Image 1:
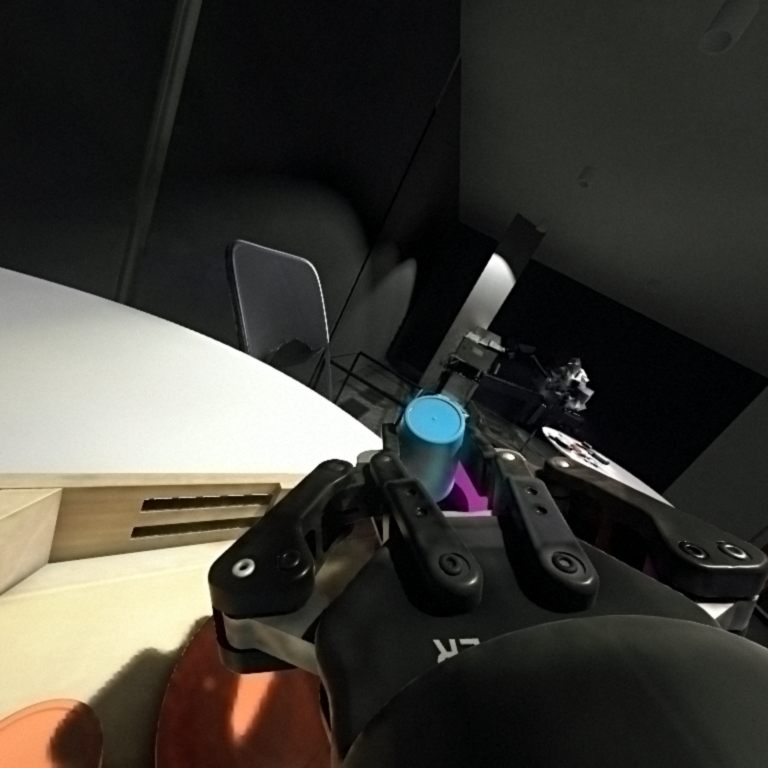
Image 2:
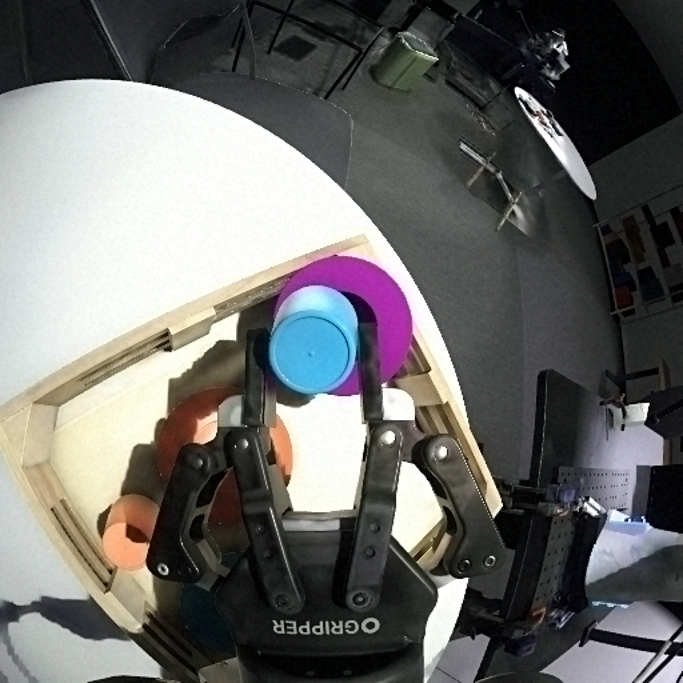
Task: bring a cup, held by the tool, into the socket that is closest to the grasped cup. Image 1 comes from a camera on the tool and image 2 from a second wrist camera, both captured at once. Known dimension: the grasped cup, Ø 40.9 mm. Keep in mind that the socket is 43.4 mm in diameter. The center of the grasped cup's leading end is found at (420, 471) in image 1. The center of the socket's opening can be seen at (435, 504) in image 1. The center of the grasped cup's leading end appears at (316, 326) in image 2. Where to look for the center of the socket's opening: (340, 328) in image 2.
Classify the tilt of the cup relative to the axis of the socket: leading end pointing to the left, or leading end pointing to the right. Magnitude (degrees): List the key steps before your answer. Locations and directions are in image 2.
Leading end at (316, 326)
50 mm back along its center line: (311, 351)
If it were straight, that would be at (289, 344)
The difference has a component of 22.0 px to the right
At about 2.77 px/mm, that's 22.0 / 2.77 = 7.9 mm
Its rear end leans asin(7.9 / 50) = 9° that way, so its leading end points to the left
So: Left, 9 deg
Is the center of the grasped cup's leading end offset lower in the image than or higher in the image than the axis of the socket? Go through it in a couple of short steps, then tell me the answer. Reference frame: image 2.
Leading end at (316, 326), socket at (340, 328)
Gap along the axis ≈ 33.6 mm
Pushed straight in, it lands at (327, 320)
Its miss has a component of 7.8 px toward the top of the picture
Scale that way ≈ 1.68 px/mm
Offset = 7.8 / 1.68 = 4.6 mm
So: Higher
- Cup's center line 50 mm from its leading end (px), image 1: (433, 421)
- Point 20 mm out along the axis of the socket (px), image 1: (434, 489)
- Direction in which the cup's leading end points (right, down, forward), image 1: [-0.04, 0.70, 0.71]
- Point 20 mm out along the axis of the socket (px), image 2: (336, 332)
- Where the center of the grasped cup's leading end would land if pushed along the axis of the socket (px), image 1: (422, 498)
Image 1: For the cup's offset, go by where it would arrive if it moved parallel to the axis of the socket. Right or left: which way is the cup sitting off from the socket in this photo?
left
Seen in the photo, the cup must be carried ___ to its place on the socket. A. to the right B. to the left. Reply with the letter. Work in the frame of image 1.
A
